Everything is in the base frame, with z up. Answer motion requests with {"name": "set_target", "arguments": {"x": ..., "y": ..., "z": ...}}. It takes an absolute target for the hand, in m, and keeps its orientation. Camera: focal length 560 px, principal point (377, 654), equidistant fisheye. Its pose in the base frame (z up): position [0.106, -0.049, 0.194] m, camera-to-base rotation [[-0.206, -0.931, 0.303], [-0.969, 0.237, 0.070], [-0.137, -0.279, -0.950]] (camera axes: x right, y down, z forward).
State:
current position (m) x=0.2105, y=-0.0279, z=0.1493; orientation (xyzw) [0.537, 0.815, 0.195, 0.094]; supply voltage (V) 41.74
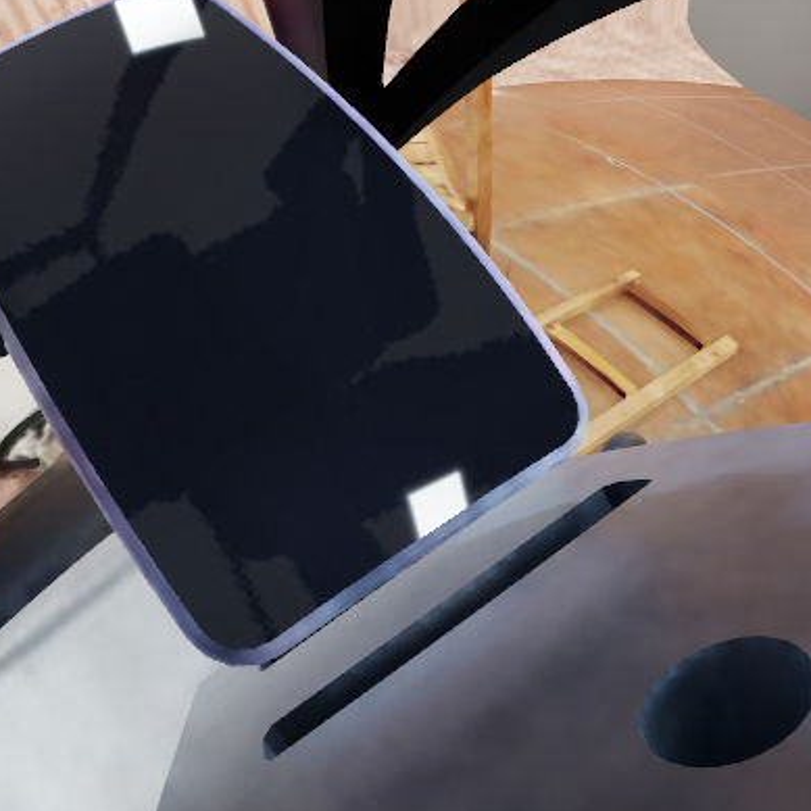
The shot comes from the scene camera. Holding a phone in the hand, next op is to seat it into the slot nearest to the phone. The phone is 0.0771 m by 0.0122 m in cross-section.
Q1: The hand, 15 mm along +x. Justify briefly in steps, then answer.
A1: Now at x=0.2105, y=-0.0279, z=0.1493
Move by x=0.0150, y=0.0000, z=0.0000
x: 0.2105 + 0.0150 = 0.2255
y: -0.0279 + 0.0000 = -0.0279
z: 0.1493 + 0.0000 = 0.1493
So: {"name": "set_target", "arguments": {"x": 0.2255, "y": -0.0279, "z": 0.1493}}
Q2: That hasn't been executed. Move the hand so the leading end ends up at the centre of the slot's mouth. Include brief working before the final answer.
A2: Now at x=0.2105, y=-0.0279, z=0.1493
Move by x=-0.0082, y=-0.0033, z=-0.0051
x: 0.2105 - 0.0082 = 0.2023
y: -0.0279 - 0.0033 = -0.0312
z: 0.1493 - 0.0051 = 0.1442
So: {"name": "set_target", "arguments": {"x": 0.2023, "y": -0.0312, "z": 0.1442}}
